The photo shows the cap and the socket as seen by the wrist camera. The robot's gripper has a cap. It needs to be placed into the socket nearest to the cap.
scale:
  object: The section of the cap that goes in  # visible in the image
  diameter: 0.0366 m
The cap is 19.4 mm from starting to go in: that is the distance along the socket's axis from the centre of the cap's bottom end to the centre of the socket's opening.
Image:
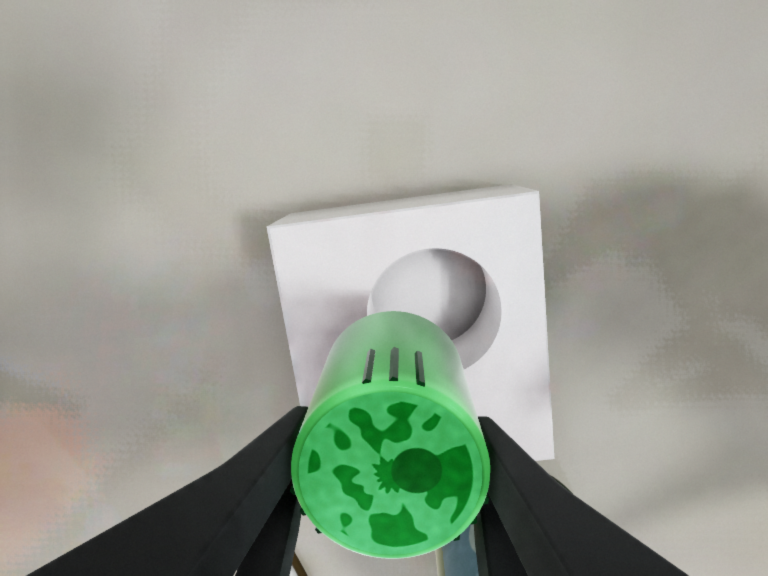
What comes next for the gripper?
Move the cap 13 mm right and 10 mm closer to the camera. Then push it straight in.
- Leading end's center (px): (393, 376)
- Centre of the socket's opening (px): (434, 314)
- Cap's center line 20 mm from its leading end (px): (392, 411)
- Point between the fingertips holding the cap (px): (391, 433)
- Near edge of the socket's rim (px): (428, 248)
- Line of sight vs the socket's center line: 18°
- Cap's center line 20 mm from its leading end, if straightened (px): (393, 412)
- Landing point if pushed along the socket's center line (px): (394, 349)
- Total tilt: 1°
